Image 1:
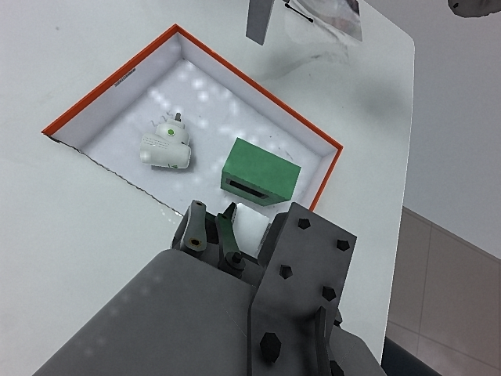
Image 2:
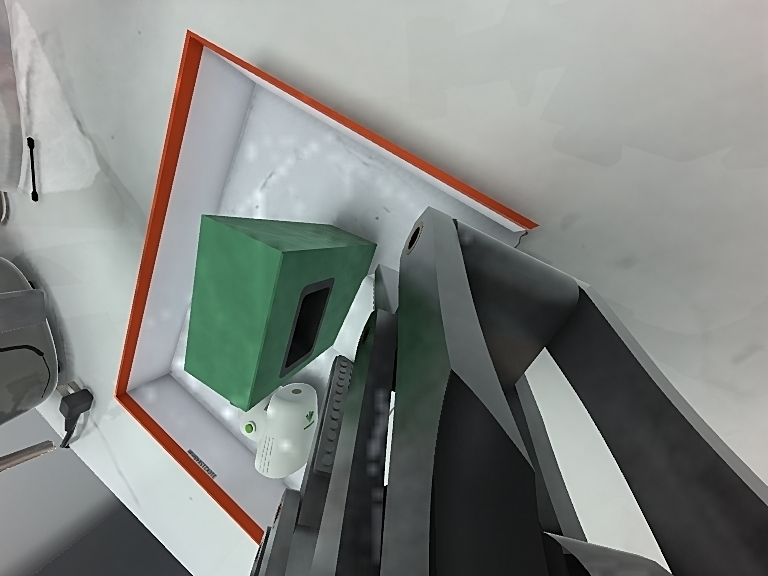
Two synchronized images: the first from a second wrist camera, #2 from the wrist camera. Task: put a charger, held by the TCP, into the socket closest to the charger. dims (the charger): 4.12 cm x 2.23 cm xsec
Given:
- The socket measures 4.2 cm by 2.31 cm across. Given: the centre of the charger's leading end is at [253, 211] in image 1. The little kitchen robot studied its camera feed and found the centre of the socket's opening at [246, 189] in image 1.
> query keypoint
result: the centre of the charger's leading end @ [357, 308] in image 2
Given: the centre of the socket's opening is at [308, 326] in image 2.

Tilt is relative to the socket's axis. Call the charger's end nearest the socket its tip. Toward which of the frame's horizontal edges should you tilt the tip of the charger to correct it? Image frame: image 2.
Toward the bottom edge

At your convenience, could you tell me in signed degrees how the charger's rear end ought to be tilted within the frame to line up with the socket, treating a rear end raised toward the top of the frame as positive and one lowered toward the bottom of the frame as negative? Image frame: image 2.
+6°

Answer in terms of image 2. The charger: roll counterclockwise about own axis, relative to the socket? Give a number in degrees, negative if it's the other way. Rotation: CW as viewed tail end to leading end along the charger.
-1

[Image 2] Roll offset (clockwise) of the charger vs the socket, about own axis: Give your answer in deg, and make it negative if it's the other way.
1
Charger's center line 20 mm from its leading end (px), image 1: [245, 226]
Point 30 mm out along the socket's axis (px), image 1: [236, 213]
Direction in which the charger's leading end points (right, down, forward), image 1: [0.44, -0.85, 0.29]
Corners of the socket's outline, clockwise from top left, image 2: [303, 295], [330, 286], [311, 350], [284, 370]
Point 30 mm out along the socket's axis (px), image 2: [358, 353]
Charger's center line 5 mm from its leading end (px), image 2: [365, 313]
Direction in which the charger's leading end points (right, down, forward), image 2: [-0.84, -0.49, 0.22]
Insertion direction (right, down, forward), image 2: [-0.89, -0.40, 0.23]
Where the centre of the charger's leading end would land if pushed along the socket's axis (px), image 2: [324, 292]
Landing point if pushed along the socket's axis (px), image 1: [259, 196]

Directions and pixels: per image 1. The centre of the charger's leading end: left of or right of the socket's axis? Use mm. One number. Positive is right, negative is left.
17

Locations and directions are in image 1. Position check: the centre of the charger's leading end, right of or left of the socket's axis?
Right
